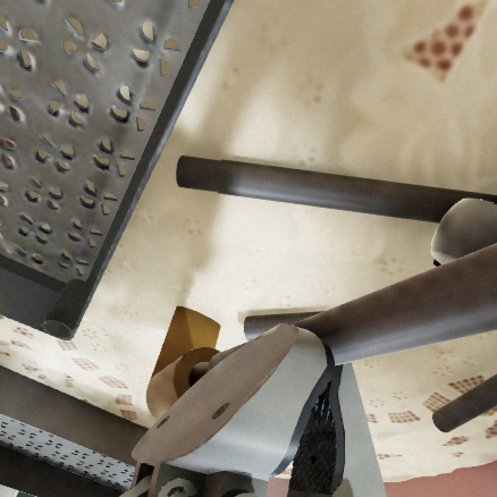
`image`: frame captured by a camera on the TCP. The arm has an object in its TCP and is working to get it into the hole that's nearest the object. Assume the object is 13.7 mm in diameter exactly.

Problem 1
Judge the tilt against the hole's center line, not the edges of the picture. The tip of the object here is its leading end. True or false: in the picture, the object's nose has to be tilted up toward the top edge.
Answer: False
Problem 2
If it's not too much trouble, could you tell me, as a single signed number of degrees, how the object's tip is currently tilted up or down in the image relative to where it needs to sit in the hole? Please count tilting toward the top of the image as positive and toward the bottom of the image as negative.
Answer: +4°
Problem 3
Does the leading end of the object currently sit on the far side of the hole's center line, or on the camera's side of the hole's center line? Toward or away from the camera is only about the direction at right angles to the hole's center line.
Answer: Camera's side
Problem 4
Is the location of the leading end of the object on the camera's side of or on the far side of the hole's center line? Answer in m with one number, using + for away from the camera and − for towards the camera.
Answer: -0.0016
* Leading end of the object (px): (224, 370)
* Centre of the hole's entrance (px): (206, 380)
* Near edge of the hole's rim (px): (190, 388)
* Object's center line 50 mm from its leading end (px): (293, 349)
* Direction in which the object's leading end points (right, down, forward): [-0.47, 0.27, 0.84]
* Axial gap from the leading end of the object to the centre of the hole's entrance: 0.0245 m
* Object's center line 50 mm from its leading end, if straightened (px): (288, 339)
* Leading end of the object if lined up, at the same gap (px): (228, 369)
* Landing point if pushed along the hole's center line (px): (203, 381)
